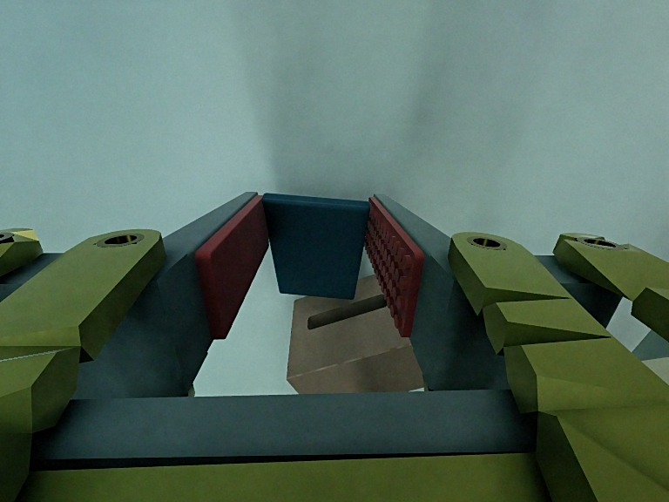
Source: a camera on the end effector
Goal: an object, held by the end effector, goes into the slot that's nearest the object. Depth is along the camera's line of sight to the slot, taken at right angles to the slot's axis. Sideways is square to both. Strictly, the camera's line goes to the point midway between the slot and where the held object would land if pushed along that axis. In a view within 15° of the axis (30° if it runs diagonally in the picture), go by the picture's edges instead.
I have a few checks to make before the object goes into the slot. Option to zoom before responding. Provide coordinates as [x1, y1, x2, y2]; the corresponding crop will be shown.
[150, 90, 430, 370]
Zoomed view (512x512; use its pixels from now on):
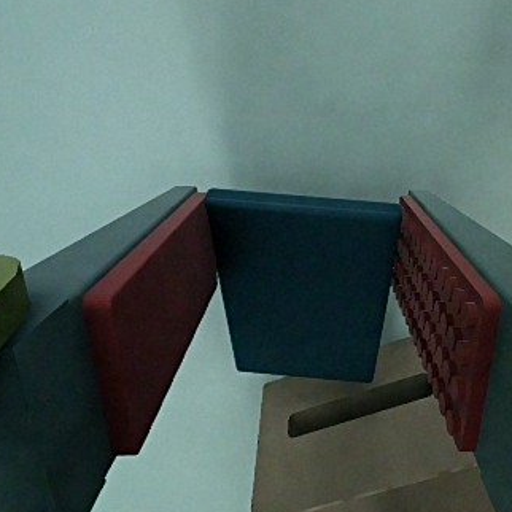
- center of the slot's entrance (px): [358, 405]
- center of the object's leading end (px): [305, 372]
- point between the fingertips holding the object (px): [304, 243]
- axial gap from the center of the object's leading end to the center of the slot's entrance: 12.8 mm
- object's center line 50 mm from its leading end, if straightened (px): [223, 229]
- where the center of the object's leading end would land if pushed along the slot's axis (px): [321, 400]

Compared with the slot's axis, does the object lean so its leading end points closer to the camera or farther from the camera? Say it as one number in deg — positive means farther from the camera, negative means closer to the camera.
+22

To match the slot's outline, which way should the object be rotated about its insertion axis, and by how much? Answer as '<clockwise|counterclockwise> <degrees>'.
counterclockwise 10

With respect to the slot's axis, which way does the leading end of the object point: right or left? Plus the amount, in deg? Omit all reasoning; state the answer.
left, 16°

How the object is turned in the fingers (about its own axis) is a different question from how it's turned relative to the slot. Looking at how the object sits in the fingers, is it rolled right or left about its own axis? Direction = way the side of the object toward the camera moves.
left

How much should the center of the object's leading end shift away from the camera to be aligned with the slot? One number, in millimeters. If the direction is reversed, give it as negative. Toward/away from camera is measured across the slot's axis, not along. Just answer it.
-9.5

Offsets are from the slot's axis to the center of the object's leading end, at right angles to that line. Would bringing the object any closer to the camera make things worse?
No
